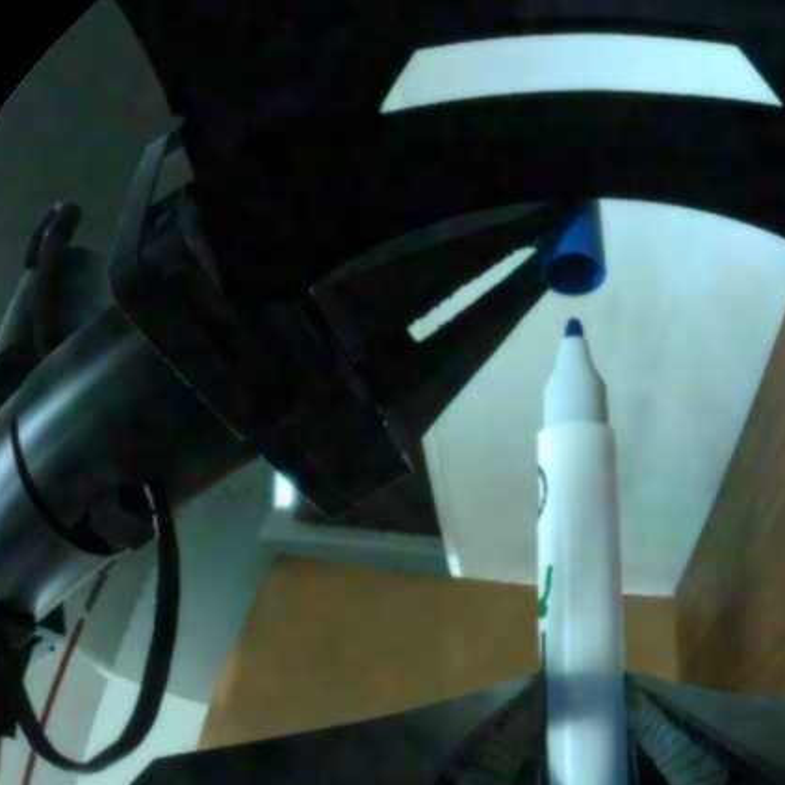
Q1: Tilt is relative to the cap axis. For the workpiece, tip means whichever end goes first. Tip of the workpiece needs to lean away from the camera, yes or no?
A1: Yes

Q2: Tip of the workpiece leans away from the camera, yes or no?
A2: No
